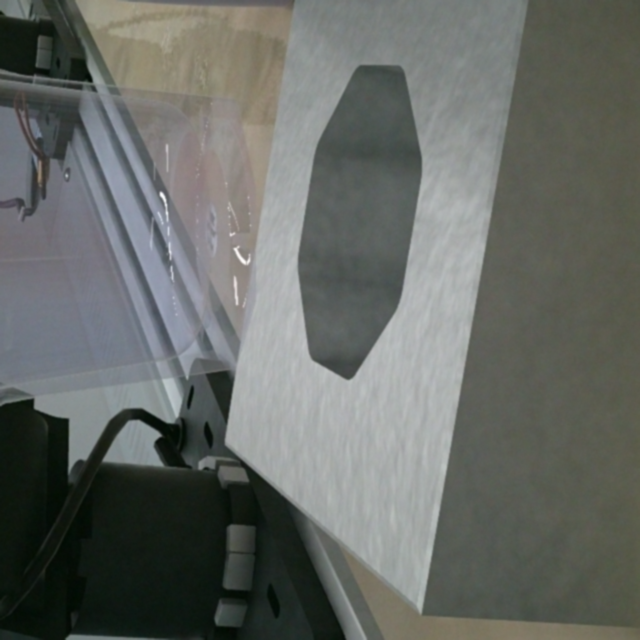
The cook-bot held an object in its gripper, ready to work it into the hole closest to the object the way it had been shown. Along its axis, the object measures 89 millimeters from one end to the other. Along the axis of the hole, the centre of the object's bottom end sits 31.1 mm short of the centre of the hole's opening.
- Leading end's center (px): (225, 230)
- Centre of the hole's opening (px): (354, 219)
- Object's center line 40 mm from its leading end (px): (48, 233)
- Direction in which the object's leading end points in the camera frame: [0.96, -0.03, 0.28]
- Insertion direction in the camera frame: [0.93, 0.12, 0.34]
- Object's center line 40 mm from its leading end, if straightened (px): (50, 205)
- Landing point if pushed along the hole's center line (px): (351, 248)
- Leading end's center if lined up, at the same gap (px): (227, 200)
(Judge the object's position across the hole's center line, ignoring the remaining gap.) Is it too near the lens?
Yes
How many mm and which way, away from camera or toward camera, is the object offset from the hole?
1 mm toward the camera.
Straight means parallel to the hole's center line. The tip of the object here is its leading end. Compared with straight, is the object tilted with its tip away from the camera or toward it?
It's tilted with its tip toward the camera.
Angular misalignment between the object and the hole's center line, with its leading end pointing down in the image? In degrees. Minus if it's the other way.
-8.9
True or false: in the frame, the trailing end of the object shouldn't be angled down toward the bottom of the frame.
True
